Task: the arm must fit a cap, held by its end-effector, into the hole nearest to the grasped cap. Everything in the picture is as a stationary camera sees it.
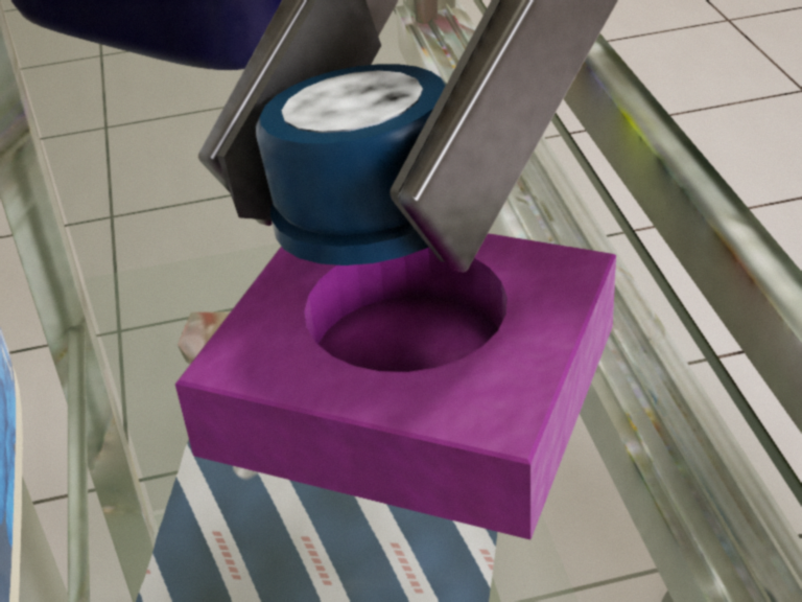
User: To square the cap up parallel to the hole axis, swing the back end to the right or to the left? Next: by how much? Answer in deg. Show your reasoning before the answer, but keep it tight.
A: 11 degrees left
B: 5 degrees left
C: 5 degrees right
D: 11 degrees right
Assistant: Lower end at (373, 211)
20 mm back along its center line: (356, 123)
If it were straight, that would be at (365, 127)
The difference has a component of 8.7 px to the left
At about 5.08 px/mm, that's 8.7 / 5.08 = 1.7 mm
Its back end leans asin(1.7 / 20) = 5° that way, so its lower end points to the right
=> C

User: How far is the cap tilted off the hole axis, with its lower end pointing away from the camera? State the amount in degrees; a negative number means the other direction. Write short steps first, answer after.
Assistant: Lower end at (373, 211)
20 mm back along its center line: (356, 123)
If it were straight, that would be at (365, 127)
The difference has a component of 5.4 px further from the camera
At about 2.54 px/mm, that's 5.4 / 2.54 = 2.1 mm
Its back end leans asin(2.1 / 20) = 6° that way, so its lower end points nearer to the camera
=> -6

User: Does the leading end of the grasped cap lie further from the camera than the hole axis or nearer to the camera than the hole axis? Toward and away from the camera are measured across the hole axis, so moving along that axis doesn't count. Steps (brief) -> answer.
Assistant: Lower end at (373, 211), hole at (405, 304)
Gap along the axis ≈ 23.1 mm
Pushed straight in, it lands at (382, 299)
Its miss has a component of 7.0 px further from the camera
Scale that way ≈ 2.84 px/mm
Offset = 7.0 / 2.84 = 2.5 mm
=> further
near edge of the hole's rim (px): (412, 371)
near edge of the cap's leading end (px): (376, 262)
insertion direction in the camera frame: [0.07, 0.78, 0.62]
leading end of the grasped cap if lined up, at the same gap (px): (397, 216)
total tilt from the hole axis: 8 degrees
